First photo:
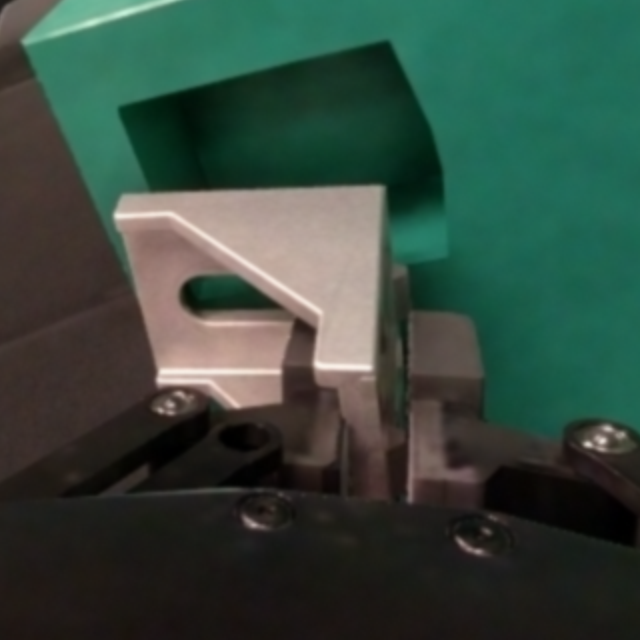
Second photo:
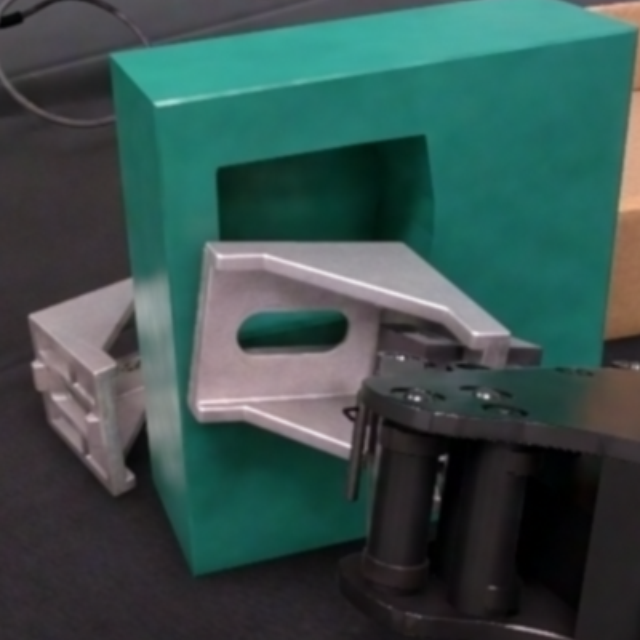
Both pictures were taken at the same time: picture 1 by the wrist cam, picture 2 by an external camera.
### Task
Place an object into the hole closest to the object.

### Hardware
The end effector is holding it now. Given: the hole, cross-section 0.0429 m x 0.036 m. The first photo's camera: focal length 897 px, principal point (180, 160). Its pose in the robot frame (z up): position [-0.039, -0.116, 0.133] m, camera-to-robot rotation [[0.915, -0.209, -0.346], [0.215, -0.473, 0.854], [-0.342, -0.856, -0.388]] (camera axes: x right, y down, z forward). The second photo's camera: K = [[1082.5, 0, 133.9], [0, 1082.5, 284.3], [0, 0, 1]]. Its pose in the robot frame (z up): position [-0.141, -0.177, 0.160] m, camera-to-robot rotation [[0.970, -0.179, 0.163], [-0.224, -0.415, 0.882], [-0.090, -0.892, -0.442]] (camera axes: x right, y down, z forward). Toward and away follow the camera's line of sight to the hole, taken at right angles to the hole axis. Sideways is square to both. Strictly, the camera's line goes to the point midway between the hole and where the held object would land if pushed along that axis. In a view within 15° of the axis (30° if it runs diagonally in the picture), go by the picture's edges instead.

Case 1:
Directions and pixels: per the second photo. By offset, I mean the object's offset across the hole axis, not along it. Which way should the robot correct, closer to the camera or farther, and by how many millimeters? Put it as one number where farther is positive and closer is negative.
-7.9 mm

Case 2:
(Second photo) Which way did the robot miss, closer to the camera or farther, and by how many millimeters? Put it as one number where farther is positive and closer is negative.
+7.9 mm

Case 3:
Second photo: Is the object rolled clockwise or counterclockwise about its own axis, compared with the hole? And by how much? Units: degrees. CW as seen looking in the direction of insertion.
clockwise, 9°

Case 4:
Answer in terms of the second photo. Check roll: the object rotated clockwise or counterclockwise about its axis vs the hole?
clockwise

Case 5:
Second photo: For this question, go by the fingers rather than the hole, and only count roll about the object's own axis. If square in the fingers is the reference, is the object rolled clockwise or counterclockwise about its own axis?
counterclockwise
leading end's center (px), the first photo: (270, 275)
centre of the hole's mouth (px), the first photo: (289, 181)
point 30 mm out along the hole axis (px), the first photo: (261, 305)
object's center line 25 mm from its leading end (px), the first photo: (244, 385)
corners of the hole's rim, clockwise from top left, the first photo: (114, 107), (405, 32), (465, 255), (196, 300)
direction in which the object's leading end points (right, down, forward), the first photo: [0.22, -0.48, 0.85]
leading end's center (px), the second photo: (293, 318)
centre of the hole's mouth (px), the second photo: (329, 238)
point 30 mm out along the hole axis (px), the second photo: (398, 307)
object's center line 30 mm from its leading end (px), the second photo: (354, 397)
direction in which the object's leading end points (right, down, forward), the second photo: [-0.22, -0.42, 0.88]
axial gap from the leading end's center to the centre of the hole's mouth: 0.5 mm
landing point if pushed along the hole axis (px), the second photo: (292, 317)
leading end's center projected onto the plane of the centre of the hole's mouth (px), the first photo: (270, 273)
